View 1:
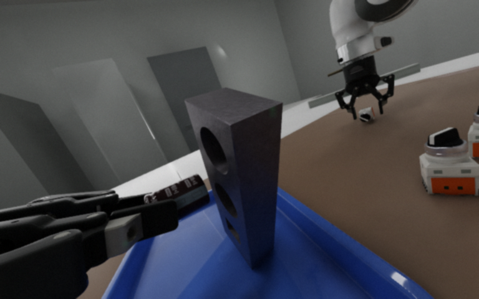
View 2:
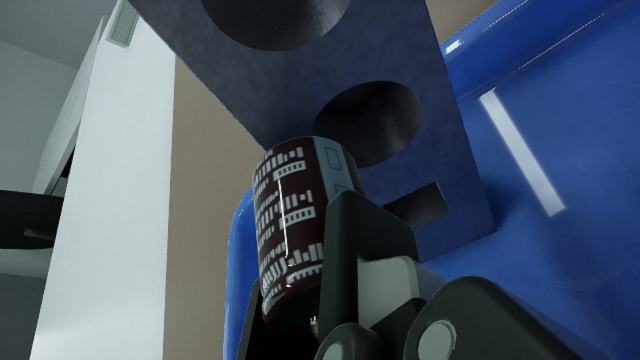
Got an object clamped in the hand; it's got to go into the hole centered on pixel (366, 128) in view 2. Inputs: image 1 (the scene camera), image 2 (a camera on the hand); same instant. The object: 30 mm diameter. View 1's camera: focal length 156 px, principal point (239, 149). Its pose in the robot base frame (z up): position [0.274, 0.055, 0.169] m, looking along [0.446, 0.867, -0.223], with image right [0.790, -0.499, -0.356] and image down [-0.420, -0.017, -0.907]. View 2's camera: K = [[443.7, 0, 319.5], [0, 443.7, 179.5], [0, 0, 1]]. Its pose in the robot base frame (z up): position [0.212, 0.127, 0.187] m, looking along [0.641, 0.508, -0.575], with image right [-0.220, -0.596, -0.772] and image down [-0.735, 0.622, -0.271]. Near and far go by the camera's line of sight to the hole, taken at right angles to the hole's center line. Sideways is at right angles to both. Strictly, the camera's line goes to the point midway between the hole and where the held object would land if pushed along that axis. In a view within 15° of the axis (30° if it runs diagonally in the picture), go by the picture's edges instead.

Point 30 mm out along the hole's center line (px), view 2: (400, 205)
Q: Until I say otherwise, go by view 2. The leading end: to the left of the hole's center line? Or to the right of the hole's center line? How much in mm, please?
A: Left, 21.9 mm
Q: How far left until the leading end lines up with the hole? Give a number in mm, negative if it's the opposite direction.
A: -21.9
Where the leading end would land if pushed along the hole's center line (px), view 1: (212, 182)
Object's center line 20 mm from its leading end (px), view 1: (181, 198)
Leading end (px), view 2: (304, 174)
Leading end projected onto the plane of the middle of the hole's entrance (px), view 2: (297, 151)
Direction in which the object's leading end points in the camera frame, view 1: [0.81, -0.34, 0.48]
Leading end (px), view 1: (202, 187)
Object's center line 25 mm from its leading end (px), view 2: (317, 243)
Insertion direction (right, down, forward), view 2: [-0.22, -0.73, 0.64]
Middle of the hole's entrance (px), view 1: (225, 200)
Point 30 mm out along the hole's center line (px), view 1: (193, 221)
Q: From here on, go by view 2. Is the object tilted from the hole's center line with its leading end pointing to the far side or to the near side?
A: Far side
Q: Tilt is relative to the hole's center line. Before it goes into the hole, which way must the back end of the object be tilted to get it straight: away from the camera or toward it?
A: The back end must be tilted 5° away from the camera.
